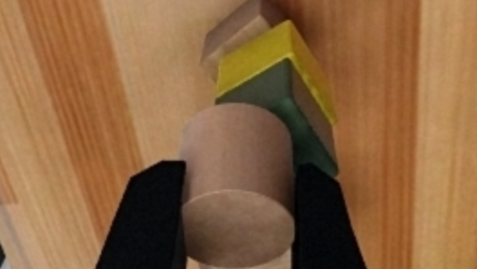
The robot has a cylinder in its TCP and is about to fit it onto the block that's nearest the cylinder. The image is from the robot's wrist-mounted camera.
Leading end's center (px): (236,145)
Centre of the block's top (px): (274,161)
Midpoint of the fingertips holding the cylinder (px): (234,196)
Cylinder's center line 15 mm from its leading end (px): (234,188)
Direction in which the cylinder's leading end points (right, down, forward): [-0.02, -0.74, 0.67]
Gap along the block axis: 4.7 mm
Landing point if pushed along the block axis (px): (236,136)
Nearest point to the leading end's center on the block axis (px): (274,170)
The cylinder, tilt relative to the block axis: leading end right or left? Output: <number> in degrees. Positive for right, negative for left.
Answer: -1
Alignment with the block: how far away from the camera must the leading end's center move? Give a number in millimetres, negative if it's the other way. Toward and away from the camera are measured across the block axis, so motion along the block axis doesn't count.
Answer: 7.4
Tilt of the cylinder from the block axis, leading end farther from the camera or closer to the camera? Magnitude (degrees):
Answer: 13 deg closer
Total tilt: 13 deg
